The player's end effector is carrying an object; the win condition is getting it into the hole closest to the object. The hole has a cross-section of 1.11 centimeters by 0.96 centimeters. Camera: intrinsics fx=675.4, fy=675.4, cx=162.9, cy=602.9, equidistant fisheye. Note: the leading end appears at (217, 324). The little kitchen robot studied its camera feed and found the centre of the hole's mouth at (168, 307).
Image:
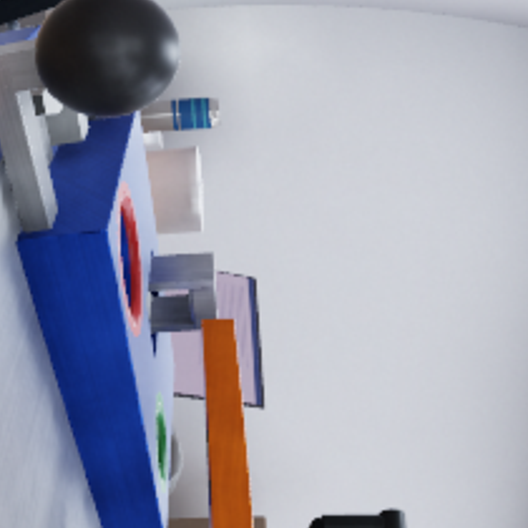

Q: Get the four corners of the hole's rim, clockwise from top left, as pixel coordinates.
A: (143, 293), (189, 290), (192, 321), (148, 324)
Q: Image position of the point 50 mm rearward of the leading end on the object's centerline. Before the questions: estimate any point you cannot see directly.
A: (228, 503)
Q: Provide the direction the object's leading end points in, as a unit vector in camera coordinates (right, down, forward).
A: [-0.01, -0.95, 0.31]
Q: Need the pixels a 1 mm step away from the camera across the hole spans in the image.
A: 3.2
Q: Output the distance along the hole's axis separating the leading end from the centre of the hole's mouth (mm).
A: 6.2 mm
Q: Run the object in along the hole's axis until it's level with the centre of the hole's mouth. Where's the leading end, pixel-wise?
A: (217, 310)
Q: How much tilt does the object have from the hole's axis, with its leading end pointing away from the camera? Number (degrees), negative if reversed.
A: -12
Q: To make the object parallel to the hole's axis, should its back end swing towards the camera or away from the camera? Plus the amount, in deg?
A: Towards, 12°
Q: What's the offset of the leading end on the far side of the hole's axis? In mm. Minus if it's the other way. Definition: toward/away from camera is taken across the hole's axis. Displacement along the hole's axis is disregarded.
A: 0.5
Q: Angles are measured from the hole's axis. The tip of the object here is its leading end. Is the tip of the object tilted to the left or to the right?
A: The tip is tilted to the left.
